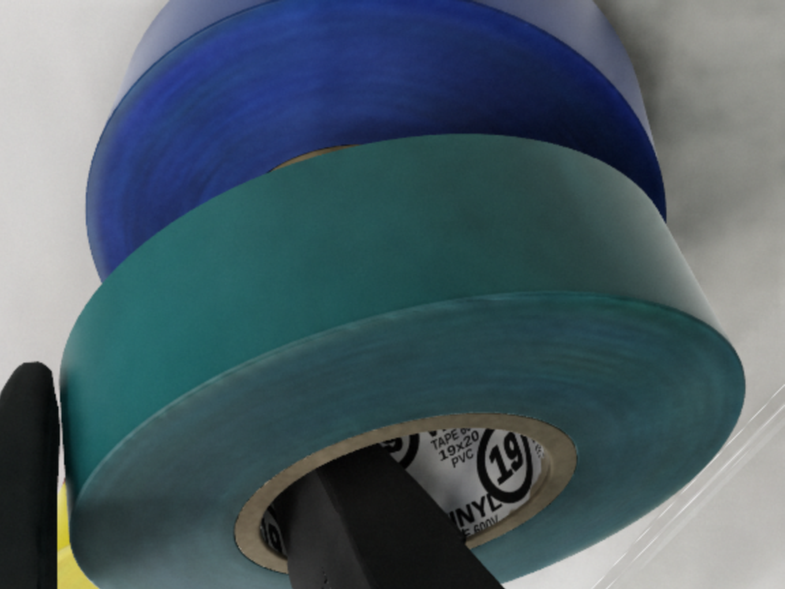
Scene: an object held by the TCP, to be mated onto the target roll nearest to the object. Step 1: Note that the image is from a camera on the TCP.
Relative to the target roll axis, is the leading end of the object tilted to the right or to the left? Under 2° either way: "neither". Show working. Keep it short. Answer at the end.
Leading end at x=365, y=368
10 mm back along its center line: x=386, y=439
If it were straight, that would be at x=361, y=433
The difference has a component of 25.0 px to the right
At about 8.81 px/mm, that's 25.0 / 8.81 = 2.8 mm
Its tail end leans asin(2.8 / 10) = 16° that way, so its leading end points to the left
So: Left
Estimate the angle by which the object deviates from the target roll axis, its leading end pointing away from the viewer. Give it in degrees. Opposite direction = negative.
-8
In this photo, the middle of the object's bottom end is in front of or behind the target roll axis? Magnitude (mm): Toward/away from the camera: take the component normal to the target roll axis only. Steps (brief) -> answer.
Leading end at x=365, y=368, target roll at x=363, y=265
Gap along the axis ≈ 18.9 mm
Pushed straight on, it lands at x=372, y=262
Its miss has a component of 3.7 px toward the viewer
Scale that way ≈ 5.6 px/mm
Offset = 3.7 / 5.6 = 0.7 mm
So: 0.7 mm in front
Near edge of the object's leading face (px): x=399, y=135
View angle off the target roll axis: 42°
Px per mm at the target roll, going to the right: 7.5
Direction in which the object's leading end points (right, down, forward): [-0.17, -0.83, 0.53]
